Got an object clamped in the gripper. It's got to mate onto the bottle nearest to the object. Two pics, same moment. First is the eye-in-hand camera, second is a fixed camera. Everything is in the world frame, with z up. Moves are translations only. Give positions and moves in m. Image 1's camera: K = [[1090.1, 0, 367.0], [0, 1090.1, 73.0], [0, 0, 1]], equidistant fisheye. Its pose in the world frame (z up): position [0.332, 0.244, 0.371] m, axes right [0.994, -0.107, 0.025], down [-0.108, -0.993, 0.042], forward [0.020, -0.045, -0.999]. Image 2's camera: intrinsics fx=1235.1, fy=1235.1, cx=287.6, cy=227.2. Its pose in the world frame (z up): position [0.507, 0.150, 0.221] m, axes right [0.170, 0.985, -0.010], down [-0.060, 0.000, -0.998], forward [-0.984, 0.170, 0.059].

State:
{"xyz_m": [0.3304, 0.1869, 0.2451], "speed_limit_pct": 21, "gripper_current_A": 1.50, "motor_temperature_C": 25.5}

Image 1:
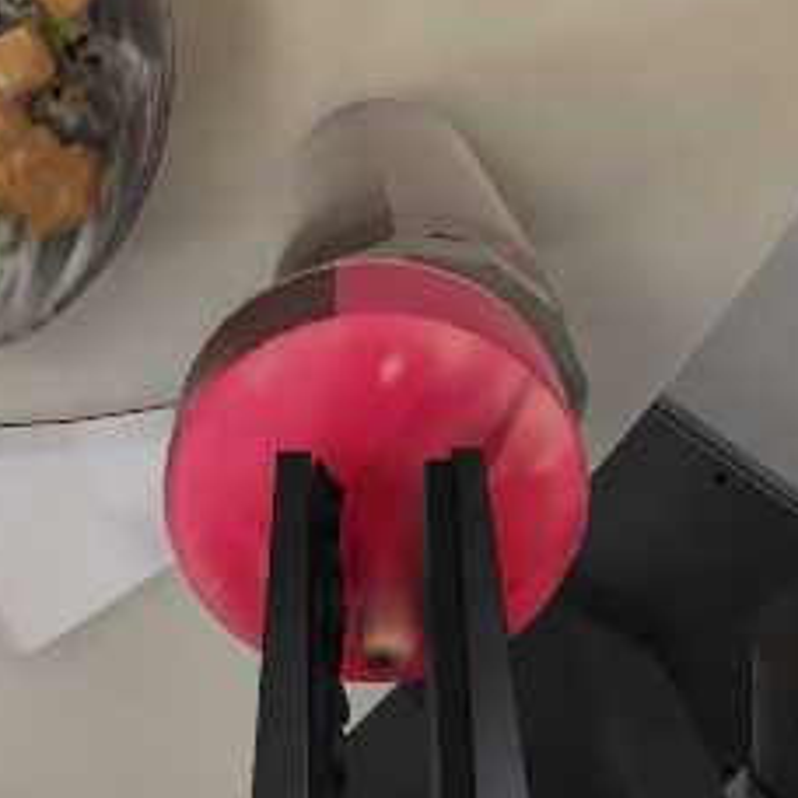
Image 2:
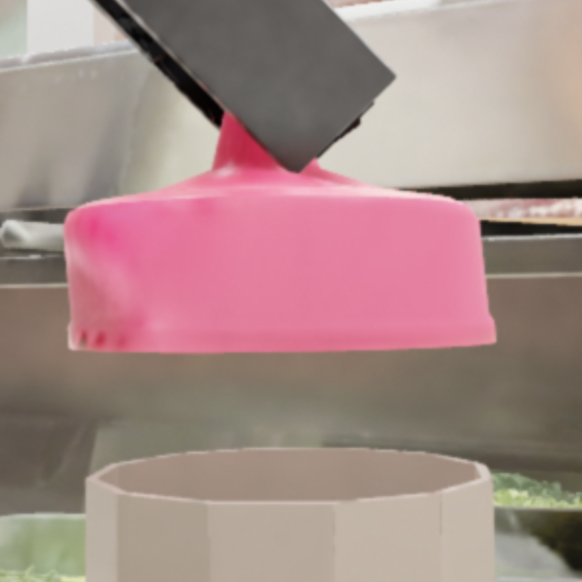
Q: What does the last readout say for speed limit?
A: 21%
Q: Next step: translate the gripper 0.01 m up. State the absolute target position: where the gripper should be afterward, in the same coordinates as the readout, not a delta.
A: [0.3304, 0.1869, 0.2551]
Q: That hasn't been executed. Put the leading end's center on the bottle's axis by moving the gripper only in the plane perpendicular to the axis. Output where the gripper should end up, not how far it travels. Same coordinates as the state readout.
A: [0.3403, 0.1862, 0.2451]
